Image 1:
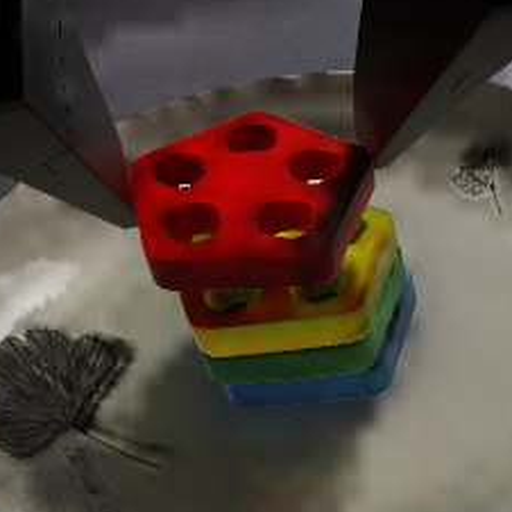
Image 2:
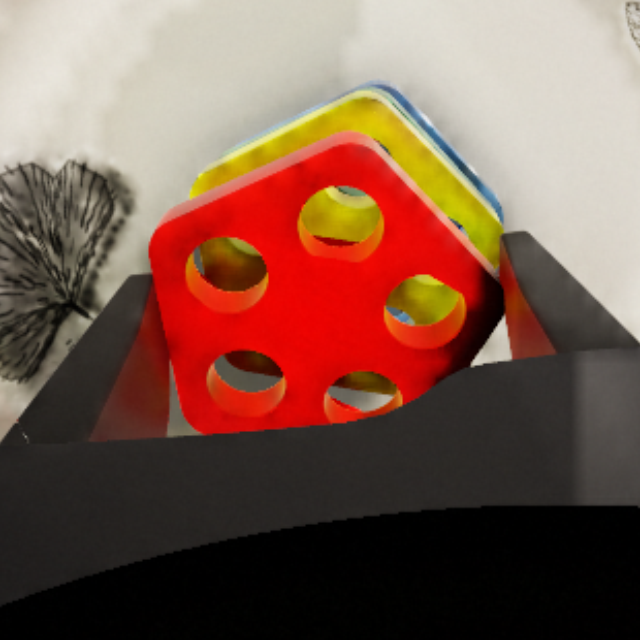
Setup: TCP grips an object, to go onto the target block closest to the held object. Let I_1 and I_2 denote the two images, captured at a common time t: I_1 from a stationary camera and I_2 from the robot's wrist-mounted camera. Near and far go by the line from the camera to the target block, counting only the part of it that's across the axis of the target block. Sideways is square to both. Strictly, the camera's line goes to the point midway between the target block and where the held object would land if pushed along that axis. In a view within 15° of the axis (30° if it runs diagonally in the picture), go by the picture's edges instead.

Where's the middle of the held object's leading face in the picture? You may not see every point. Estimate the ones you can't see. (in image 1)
[251, 213]

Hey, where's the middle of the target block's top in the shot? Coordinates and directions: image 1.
[275, 249]

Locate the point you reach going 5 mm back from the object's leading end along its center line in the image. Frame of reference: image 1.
[247, 194]

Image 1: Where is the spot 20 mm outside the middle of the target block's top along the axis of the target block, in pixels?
[255, 171]

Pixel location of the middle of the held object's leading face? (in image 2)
[320, 301]

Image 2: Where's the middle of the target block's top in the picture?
[341, 261]

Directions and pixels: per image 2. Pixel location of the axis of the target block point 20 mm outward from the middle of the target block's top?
[337, 306]

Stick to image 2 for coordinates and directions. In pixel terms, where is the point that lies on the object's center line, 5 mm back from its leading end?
[320, 315]

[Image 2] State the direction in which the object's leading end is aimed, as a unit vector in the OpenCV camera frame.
[0.06, -0.34, 0.94]

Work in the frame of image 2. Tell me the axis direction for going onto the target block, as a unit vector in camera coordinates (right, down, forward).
[0.10, -0.28, 0.95]

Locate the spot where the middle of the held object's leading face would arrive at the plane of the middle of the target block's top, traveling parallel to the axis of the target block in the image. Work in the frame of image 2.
[324, 275]

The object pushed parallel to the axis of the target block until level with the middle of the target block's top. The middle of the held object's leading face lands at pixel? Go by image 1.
[264, 259]

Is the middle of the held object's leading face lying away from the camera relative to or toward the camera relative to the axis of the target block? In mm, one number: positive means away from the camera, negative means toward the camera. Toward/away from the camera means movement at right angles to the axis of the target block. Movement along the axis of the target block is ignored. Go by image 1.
-2

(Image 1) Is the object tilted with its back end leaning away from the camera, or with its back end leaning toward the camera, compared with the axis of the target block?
toward

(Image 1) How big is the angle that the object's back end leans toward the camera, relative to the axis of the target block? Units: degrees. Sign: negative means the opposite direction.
4

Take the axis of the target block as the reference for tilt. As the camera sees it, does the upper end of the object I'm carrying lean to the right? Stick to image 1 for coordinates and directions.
Yes
